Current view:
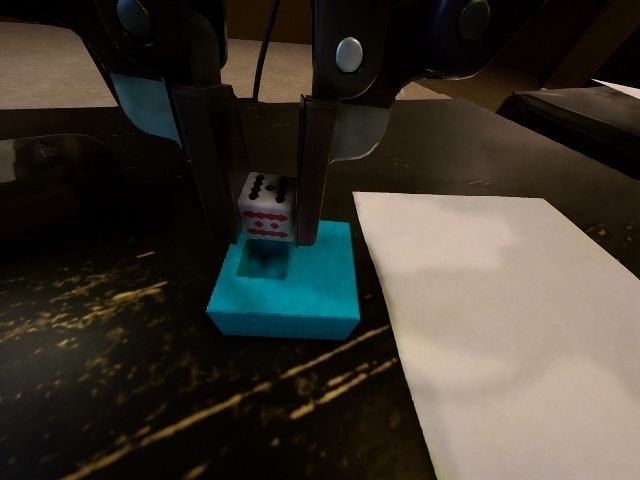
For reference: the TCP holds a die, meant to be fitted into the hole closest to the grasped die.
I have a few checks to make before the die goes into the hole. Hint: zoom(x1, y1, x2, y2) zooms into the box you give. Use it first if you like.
zoom(190, 150, 340, 300)
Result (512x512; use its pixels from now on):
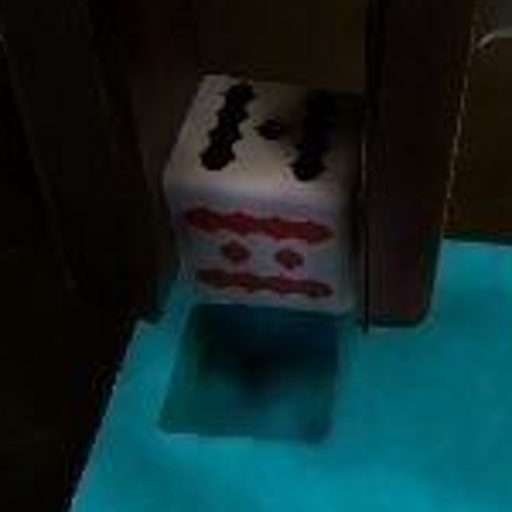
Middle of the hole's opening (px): (256, 367)
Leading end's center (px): (282, 253)
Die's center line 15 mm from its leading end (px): (275, 137)
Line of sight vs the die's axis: 44 deg
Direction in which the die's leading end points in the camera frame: [-0.13, 0.64, 0.76]
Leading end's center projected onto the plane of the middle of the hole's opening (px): (287, 325)
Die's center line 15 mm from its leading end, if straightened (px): (273, 137)
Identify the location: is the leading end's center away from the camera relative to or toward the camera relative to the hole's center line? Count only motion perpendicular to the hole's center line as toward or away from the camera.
Away
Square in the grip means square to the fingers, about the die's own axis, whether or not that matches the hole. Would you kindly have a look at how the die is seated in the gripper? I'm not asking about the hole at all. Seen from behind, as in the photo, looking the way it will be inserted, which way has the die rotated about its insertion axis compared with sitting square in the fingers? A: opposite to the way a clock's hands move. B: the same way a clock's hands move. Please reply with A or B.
B
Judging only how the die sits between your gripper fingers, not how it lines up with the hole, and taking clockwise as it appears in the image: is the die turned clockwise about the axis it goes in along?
Yes
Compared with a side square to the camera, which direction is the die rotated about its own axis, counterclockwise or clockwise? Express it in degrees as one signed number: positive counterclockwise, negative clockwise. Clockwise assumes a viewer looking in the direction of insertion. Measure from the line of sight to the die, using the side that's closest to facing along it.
-13
